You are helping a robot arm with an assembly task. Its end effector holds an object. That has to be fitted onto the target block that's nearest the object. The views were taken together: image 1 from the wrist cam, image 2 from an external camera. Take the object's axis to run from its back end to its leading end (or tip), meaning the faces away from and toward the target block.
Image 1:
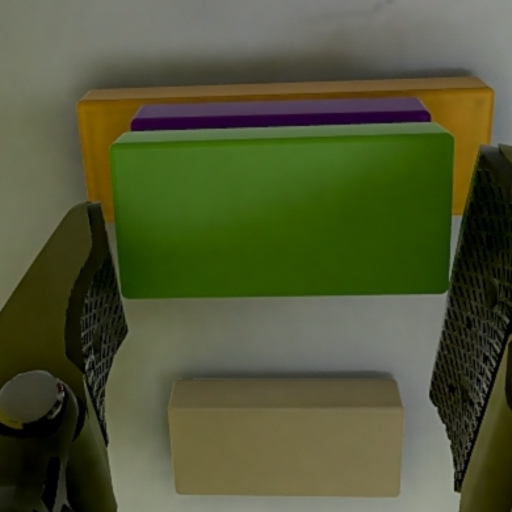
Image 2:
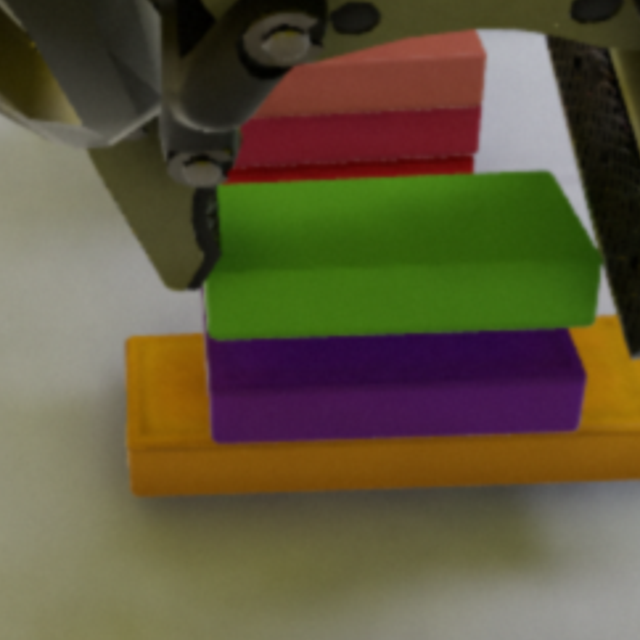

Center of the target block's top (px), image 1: (279, 185)
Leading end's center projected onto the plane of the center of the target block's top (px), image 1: (279, 186)
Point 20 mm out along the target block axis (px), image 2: (387, 227)

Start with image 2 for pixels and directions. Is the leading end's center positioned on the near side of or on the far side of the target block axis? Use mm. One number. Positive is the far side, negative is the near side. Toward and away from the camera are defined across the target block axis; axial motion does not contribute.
-0.2

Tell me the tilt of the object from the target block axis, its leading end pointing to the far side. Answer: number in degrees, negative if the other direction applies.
-6
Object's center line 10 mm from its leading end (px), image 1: (280, 216)
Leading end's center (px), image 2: (384, 285)
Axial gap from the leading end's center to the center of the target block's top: 8.2 mm
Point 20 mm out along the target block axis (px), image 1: (280, 225)
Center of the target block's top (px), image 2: (382, 323)
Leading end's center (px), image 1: (280, 201)
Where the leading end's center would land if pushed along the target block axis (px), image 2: (383, 324)
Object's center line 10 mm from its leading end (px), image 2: (386, 233)
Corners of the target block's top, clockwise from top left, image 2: (198, 276), (544, 260), (592, 376), (208, 391)

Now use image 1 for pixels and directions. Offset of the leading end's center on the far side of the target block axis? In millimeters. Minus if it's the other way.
0.2
